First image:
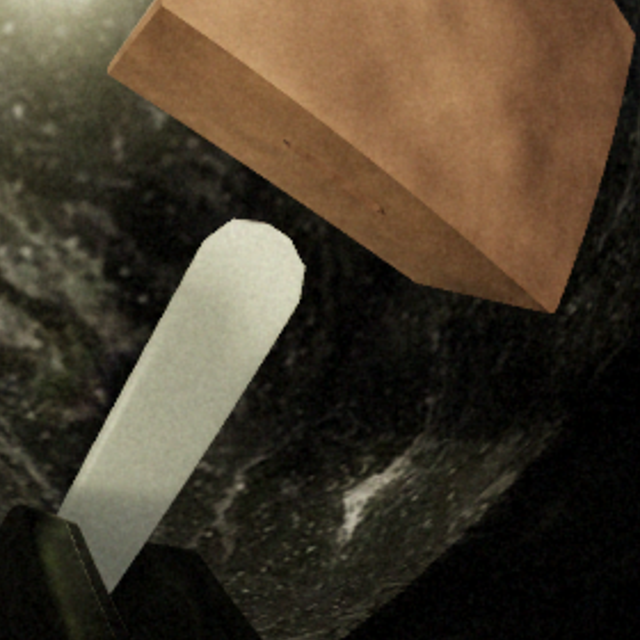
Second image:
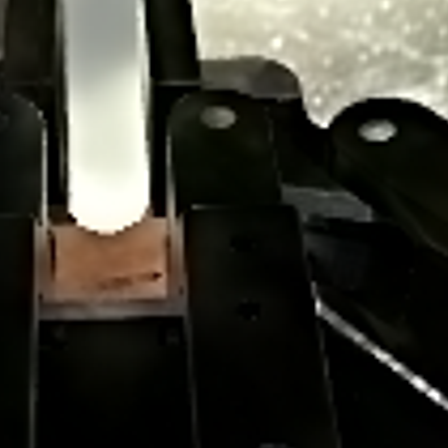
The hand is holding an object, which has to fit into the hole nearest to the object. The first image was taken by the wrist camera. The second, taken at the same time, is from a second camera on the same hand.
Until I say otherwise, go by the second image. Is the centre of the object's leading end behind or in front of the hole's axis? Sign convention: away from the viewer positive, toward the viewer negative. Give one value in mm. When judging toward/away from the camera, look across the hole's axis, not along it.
6.7
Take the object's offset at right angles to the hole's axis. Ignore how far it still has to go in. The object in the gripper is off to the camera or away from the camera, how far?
Away from the camera, 6.7 mm.
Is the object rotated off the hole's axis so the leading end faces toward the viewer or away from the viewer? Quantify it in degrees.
0°
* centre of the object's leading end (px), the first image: (276, 230)
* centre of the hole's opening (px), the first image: (339, 179)
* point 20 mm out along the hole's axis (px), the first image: (241, 363)
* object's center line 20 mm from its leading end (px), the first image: (185, 396)
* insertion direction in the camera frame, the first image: [0.48, -0.87, 0.14]
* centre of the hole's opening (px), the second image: (121, 282)
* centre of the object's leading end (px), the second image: (112, 228)
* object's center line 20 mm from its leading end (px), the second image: (105, 138)
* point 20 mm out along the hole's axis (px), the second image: (114, 196)
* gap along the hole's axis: 6.4 mm
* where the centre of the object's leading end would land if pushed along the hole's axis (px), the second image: (115, 254)
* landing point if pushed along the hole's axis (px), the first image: (303, 179)
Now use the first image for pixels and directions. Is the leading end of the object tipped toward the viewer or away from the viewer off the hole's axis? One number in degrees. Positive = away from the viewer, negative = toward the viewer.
0
